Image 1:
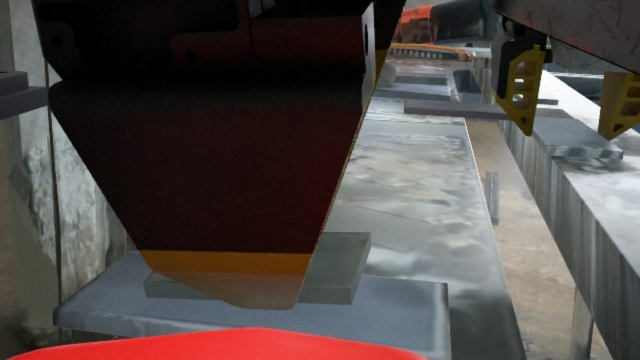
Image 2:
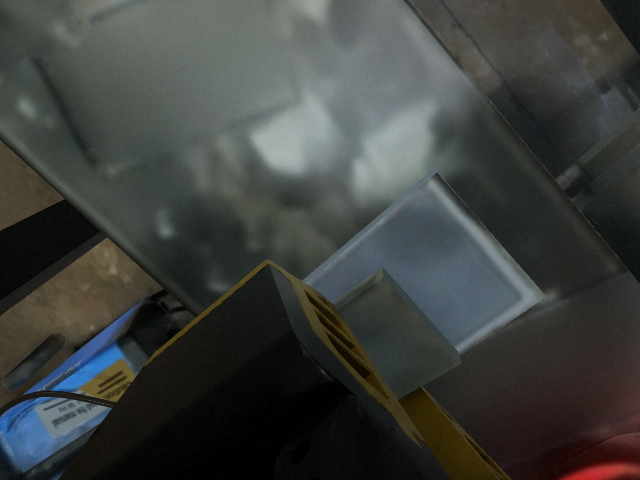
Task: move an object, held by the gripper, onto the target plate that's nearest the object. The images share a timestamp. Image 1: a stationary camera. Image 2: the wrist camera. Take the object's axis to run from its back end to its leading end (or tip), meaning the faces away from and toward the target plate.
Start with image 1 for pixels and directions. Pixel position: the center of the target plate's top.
[264, 295]
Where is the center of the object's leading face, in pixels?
[263, 272]
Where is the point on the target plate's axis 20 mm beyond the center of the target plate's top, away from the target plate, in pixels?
[266, 227]
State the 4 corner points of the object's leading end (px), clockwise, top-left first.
[187, 245], [371, 247], [357, 305], [143, 300]
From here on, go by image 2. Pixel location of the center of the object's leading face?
[337, 365]
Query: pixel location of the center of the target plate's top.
[341, 351]
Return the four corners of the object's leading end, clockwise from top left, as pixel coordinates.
[222, 381], [382, 266], [462, 348], [302, 444]
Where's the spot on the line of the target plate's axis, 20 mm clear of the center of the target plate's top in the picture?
[339, 397]
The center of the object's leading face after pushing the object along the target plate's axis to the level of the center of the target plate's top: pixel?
[338, 351]
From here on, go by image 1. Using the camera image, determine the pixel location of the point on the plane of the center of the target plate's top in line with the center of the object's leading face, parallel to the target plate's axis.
[262, 294]
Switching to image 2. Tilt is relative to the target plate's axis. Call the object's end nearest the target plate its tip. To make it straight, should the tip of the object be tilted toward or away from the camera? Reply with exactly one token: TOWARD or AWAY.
AWAY
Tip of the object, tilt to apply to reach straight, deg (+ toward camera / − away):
-8°
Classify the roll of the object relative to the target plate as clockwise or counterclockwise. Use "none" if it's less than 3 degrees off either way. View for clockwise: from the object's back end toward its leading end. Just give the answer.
none
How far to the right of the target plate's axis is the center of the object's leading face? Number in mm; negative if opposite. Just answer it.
-1
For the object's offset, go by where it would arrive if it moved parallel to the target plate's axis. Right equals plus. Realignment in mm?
1 mm
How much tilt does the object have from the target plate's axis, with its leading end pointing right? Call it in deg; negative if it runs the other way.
1
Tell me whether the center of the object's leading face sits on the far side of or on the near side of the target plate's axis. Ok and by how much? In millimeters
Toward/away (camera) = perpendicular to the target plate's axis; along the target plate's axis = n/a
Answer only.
0 mm
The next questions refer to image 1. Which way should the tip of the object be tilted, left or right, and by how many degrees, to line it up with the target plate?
Left, 7 degrees
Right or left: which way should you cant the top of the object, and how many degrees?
Right, 7 degrees
